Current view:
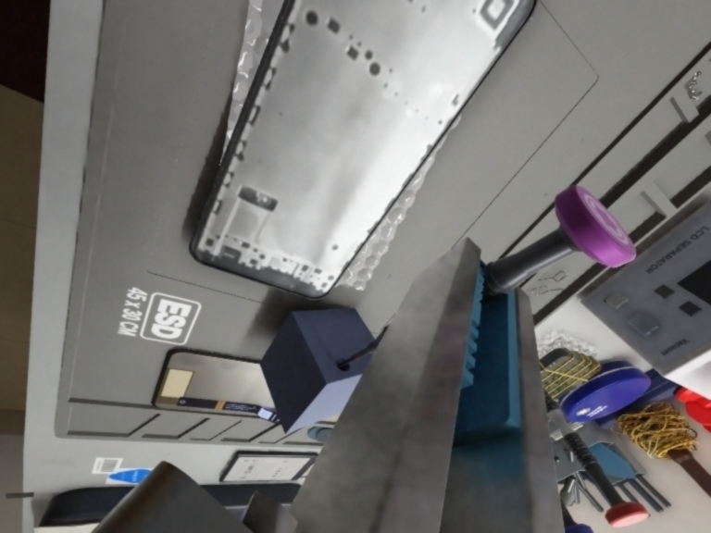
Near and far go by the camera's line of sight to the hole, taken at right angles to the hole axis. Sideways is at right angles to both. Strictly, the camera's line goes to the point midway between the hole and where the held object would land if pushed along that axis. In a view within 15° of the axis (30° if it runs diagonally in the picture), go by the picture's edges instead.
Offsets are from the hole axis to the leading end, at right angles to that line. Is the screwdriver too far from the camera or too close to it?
Too close to the camera, by 4.0 mm.
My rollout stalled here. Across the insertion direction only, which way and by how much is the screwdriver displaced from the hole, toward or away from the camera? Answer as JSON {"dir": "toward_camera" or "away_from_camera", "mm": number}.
{"dir": "toward_camera", "mm": 4.0}
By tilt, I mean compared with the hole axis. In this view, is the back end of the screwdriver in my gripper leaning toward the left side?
No
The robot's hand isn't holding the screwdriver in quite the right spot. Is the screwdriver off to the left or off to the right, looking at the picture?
It's off to the left.
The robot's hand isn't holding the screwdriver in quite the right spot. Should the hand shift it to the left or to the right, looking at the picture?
It should shift it to the right.
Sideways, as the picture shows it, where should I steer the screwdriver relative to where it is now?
Further right
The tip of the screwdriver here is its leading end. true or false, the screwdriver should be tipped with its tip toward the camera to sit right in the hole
true
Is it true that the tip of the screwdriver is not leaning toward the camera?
Yes
